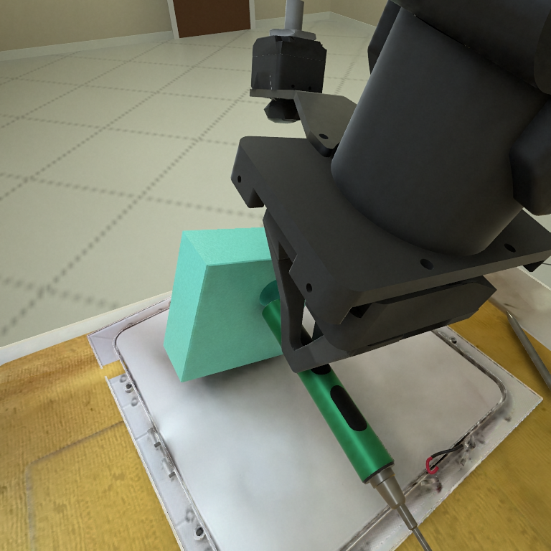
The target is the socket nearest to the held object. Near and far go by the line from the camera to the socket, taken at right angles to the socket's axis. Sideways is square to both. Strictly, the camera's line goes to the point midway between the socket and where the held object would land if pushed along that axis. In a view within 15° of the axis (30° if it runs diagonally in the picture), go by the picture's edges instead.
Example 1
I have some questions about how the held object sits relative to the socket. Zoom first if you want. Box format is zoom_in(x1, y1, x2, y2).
zoom_in(220, 260, 370, 410)
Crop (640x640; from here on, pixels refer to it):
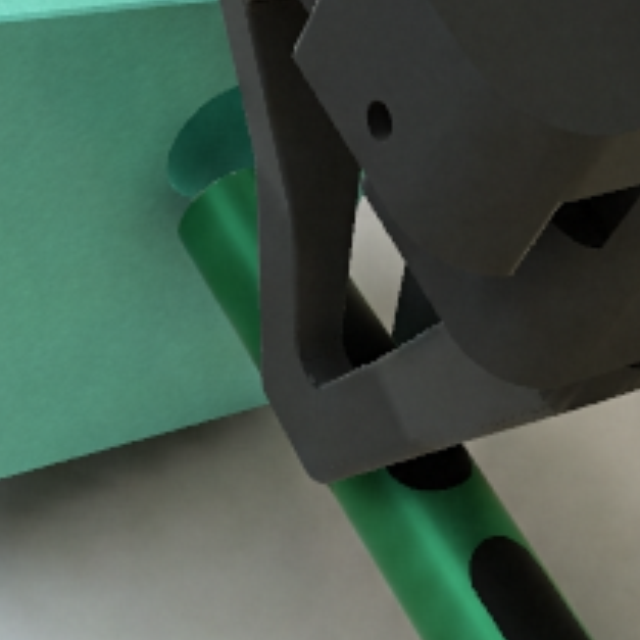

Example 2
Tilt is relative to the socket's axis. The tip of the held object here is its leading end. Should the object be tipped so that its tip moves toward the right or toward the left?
Its tip should move toward the left.

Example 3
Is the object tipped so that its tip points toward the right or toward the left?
Its tip points toward the right.

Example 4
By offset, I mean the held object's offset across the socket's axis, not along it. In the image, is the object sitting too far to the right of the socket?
No

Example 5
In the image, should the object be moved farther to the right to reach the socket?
Yes

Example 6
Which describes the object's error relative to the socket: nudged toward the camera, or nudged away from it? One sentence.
It's nudged away from the camera.

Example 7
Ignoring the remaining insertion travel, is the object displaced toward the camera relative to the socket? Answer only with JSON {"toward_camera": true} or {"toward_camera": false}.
{"toward_camera": false}

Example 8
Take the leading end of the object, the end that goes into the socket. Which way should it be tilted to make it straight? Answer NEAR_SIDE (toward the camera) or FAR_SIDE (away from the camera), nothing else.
FAR_SIDE

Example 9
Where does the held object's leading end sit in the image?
[230, 205]

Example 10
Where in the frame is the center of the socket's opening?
[231, 141]

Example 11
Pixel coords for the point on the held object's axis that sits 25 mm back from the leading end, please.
[323, 352]

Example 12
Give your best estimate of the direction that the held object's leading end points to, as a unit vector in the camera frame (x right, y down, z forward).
[-0.46, -0.67, 0.58]

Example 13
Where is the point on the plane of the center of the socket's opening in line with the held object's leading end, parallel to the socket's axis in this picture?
[212, 183]
